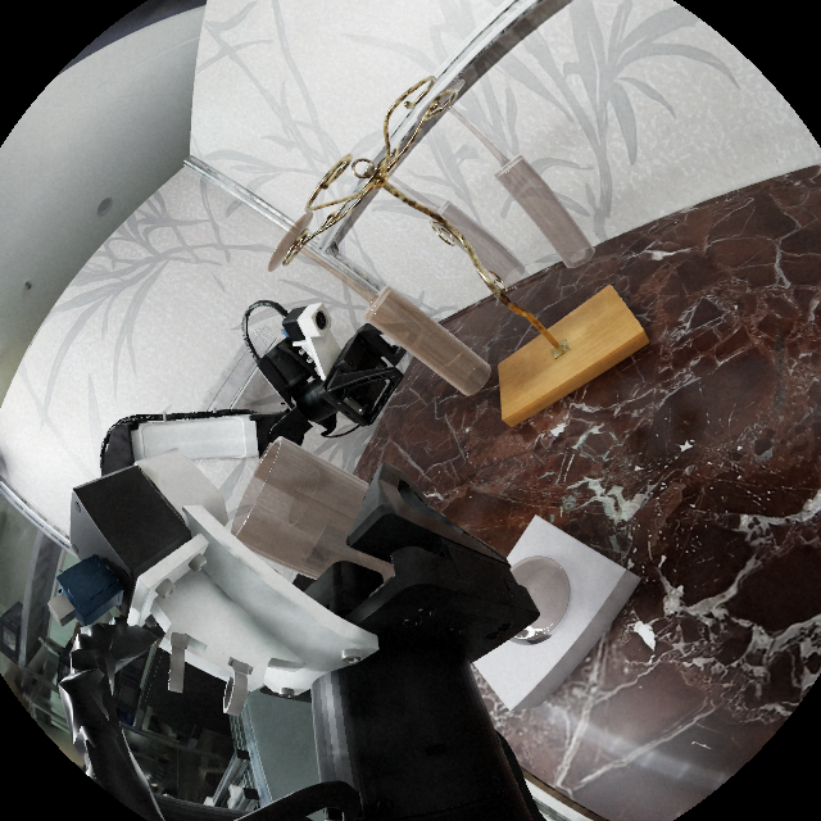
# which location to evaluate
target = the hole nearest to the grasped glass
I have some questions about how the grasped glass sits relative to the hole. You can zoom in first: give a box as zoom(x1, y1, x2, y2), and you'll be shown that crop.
zoom(200, 240, 690, 730)
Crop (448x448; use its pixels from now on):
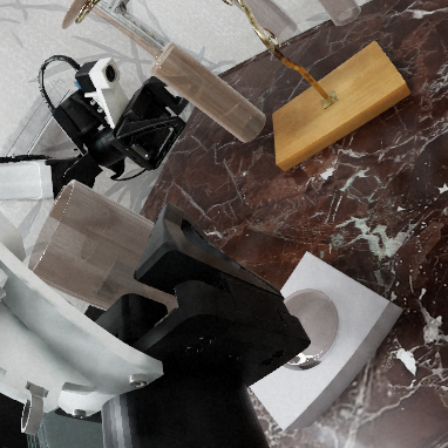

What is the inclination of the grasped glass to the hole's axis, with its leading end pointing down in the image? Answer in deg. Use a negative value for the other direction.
-1
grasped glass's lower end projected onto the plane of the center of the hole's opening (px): (308, 328)
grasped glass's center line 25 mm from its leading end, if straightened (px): (285, 322)
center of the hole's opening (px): (302, 330)
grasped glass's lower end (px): (302, 327)
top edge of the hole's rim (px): (315, 292)

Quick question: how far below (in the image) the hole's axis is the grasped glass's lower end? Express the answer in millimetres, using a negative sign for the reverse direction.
-3.0

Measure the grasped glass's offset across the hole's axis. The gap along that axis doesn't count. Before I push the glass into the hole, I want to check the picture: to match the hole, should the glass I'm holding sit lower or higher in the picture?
lower

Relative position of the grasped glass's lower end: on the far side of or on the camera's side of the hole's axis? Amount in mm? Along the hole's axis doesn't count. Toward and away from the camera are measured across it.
4.9 mm to the camera's side

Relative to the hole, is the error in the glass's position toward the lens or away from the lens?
Toward the lens
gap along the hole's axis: 9.5 mm
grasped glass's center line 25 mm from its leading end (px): (285, 322)

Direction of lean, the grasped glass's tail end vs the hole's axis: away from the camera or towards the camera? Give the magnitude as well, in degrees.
1 degree towards

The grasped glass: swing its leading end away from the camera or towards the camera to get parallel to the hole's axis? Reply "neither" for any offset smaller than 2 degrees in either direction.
neither
